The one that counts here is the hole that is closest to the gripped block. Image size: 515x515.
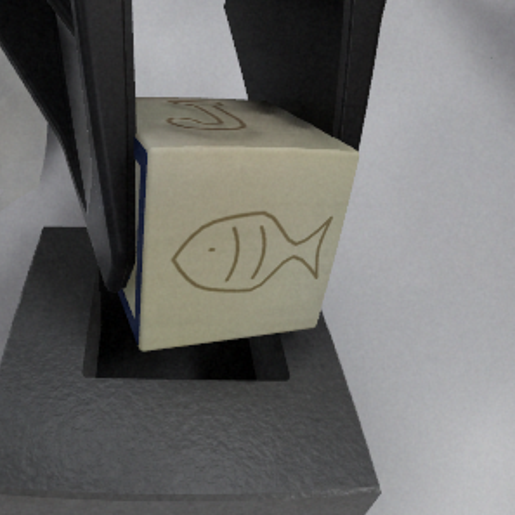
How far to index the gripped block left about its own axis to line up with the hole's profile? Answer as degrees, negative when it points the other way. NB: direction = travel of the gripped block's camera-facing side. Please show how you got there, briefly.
Across its leading end, its midline runs from x=117, y=297 to x=278, y=281
Matched to the hole, that would run from x=116, y=284 to x=285, y=292
So it's rolled about 15° right
So: 15
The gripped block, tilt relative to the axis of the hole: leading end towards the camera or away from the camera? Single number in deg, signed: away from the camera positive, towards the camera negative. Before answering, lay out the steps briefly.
Leading end at x=202, y=288
20 mm back along its center line: x=215, y=176
If it were straight, that would be at x=215, y=181
The difference has a component of 5.4 px away from the camera
At about 2.84 px/mm, that's 5.4 / 2.84 = 1.9 mm
Its rear end leans asin(1.9 / 20) = 5° that way, so its leading end points towards the camera
So: -5
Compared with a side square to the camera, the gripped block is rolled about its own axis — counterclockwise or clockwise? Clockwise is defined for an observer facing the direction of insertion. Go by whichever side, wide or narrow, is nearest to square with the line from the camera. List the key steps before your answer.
Across its leading end, its midline runs from x=117, y=297 to x=278, y=281
Square to the camera, that would run from x=117, y=278 to x=286, y=299
So it's rolled about 23° counterclockwise
So: counterclockwise
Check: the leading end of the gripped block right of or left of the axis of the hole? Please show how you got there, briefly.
Leading end at x=202, y=288, hole at x=183, y=310
Gap along the axis ≈ 2.9 mm
Pushed straight in, it lands at x=200, y=301
Its miss has a component of 16.0 px right
Scale that way ≈ 5.87 px/mm
Offset = 16.0 / 5.87 = 2.7 mm
So: right
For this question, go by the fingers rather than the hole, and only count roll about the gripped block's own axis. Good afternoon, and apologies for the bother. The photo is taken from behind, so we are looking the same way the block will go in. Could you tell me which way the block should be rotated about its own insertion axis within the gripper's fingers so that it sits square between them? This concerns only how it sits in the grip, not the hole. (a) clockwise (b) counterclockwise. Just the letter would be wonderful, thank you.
a
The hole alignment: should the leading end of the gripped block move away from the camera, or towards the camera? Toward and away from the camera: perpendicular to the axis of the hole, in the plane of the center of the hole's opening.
towards
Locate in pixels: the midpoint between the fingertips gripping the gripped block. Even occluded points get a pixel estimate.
x=231, y=268
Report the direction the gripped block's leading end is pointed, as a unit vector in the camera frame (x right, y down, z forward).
[-0.07, 0.79, 0.60]
